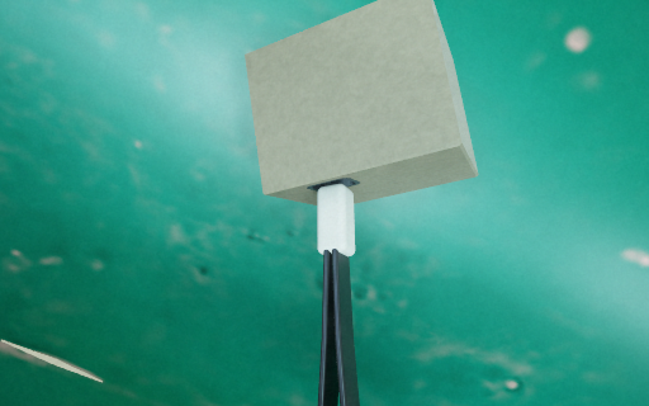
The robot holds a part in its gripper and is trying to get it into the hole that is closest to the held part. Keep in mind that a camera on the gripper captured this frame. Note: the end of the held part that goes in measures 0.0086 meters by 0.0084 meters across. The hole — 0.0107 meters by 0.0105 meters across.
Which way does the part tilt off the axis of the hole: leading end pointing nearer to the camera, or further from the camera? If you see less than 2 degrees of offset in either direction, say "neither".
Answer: Further
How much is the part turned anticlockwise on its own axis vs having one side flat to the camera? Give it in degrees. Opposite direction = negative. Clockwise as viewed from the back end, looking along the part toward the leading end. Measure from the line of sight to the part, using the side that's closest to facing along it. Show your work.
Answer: Across its leading end, its midline runs from [322, 190] to [349, 185]
Square to the camera, that would run from [320, 188] to [350, 188]
So it's rolled about 24° anticlockwise
Final answer: 24
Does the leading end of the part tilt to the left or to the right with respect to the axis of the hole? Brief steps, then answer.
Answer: Leading end at [335, 188]
50 mm back along its center line: [338, 382]
If it were straight, that would be at [365, 374]
The difference has a component of 27.0 px to the left
At about 3.99 px/mm, that's 27.0 / 3.99 = 6.8 mm
Its back end leans asin(6.8 / 50) = 8° that way, so its leading end points to the right
Final answer: Right
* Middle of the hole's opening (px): [334, 185]
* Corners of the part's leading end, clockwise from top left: [315, 185], [343, 180], [355, 190], [328, 195]
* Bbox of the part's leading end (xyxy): [315, 180, 355, 195]
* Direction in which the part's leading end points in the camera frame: [-0.01, -0.95, 0.33]
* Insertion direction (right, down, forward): [-0.15, -0.97, 0.17]
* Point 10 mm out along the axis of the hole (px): [339, 220]
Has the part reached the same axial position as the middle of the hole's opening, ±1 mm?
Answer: Yes
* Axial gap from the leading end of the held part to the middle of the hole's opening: 0.9 mm
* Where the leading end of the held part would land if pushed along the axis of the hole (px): [335, 185]
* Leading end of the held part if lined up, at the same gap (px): [334, 188]
